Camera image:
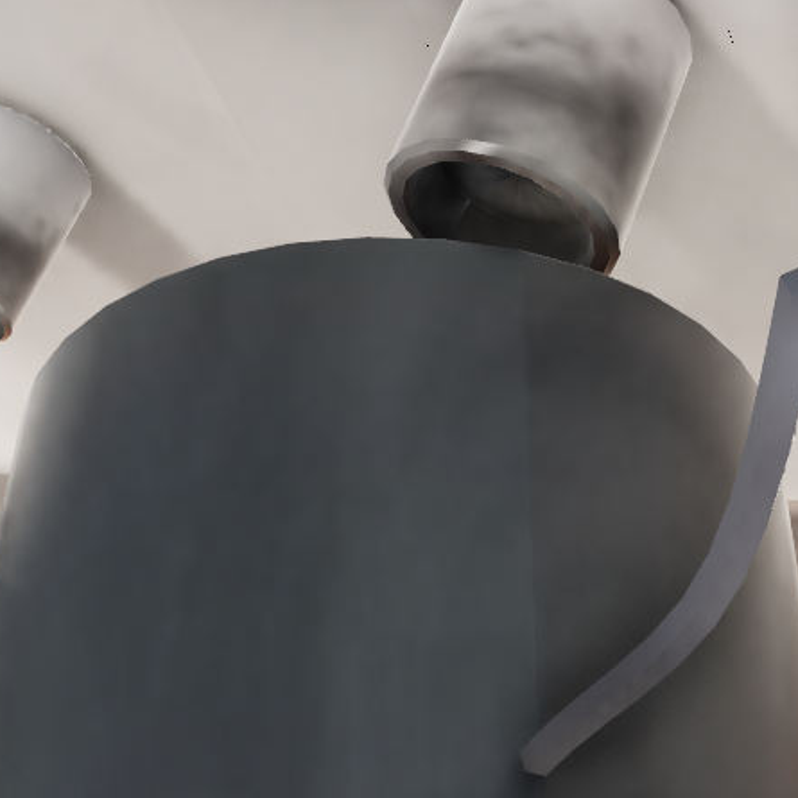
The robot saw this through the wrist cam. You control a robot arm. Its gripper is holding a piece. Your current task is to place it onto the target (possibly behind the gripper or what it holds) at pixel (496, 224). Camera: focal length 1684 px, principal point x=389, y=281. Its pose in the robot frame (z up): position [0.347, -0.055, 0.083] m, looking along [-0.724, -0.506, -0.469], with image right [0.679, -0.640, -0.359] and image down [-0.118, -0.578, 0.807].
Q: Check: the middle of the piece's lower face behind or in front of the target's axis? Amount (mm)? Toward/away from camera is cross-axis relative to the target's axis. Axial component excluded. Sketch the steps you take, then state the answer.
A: Leading end at x=397, y=468, target at x=496, y=224
Gap along the axis ≈ 17.1 mm
Pushed straight on, it lands at x=479, y=272
Its miss has a component of 50.8 px away from the viewer
Scale that way ≈ 6.9 px/mm
Offset = 50.8 / 6.9 = 7.4 mm
=> behind, 7.4 mm

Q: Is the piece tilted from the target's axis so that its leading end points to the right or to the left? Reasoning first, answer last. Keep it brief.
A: Leading end at x=397, y=468
20 mm back along its center line: x=389, y=741
If it were straight, that would be at x=287, y=734
The difference has a component of 96.4 px to the right
At about 15.69 px/mm, that's 96.4 / 15.69 = 6.1 mm
Its back end leans asin(6.1 / 20) = 18° that way, so its leading end points to the left
=> left

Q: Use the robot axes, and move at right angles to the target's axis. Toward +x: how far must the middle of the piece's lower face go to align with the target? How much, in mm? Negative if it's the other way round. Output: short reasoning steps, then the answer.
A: Move to the right ≈ -0.1 mm, along [0.62, -0.79, 0.00]
Move away from the viewer ≈ -7.4 mm, along [-0.79, -0.62, 0.00]
x: -0.1 × 0.62 + -7.4 × -0.79 = 5.8 mm
=> 5.8

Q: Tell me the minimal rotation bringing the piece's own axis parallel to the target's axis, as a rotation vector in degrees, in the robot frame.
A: [-8, -19, 0]

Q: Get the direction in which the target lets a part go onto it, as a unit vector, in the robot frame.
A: [0.00, 0.00, -1.00]

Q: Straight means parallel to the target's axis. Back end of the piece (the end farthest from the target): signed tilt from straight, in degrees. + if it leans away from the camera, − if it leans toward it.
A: -11°

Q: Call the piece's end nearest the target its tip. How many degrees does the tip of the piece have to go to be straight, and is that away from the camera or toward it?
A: 11°, toward the camera

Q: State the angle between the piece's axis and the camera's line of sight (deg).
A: 59 degrees

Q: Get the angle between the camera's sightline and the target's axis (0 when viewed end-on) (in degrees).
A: 59 degrees

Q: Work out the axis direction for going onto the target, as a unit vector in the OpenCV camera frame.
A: [0.36, -0.81, 0.47]

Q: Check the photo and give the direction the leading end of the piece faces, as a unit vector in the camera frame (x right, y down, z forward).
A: [0.03, -0.79, 0.61]

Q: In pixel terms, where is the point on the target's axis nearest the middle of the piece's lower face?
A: x=412, y=429

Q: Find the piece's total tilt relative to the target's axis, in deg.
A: 21 degrees

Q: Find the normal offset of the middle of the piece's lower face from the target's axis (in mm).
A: 7.4 mm
